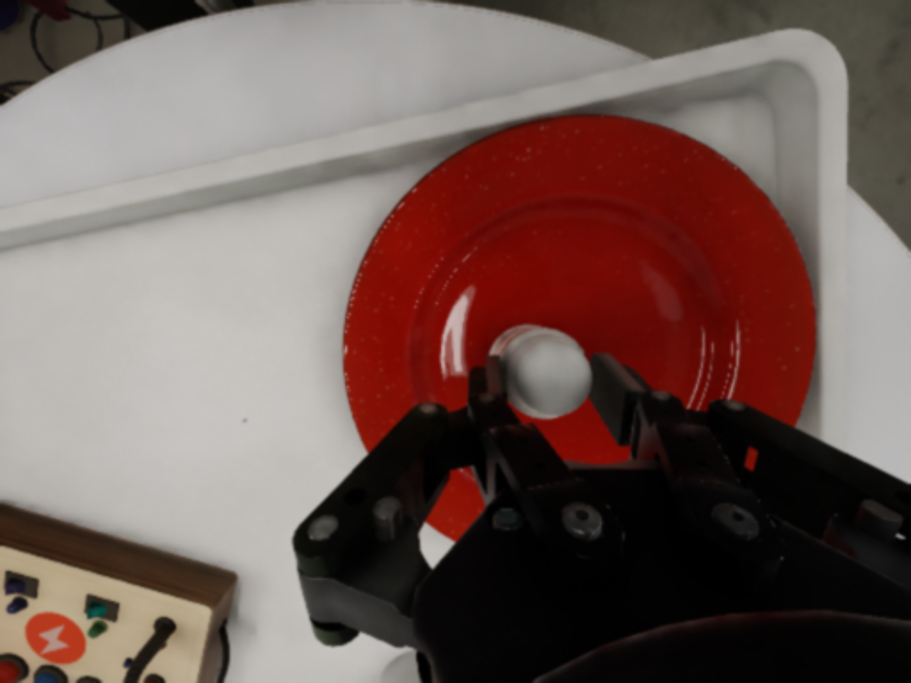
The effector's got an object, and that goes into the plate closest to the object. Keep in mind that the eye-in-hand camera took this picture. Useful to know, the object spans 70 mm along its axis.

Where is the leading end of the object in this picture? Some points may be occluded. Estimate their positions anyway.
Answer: [528, 365]
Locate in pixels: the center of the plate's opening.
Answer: [567, 357]
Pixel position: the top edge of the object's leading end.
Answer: [528, 324]
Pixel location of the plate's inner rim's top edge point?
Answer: [577, 166]
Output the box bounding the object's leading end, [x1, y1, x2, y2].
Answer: [487, 324, 568, 406]
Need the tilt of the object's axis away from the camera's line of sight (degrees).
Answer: 9 degrees
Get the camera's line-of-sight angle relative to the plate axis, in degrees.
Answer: 19 degrees
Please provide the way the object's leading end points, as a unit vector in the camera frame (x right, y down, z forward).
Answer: [0.04, -0.01, 1.00]
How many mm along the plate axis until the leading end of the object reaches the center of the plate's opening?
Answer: Unclear at this size: about 4 to 28 mm. A closer look would help.
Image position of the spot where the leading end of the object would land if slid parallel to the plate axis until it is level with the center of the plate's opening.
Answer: [526, 362]
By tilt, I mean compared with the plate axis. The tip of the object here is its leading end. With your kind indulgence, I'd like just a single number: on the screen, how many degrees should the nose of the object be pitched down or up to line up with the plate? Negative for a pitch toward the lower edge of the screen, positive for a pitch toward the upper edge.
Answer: +11°
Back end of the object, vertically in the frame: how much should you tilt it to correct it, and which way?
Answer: 11°, down
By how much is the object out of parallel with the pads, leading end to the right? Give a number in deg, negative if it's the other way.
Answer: 0
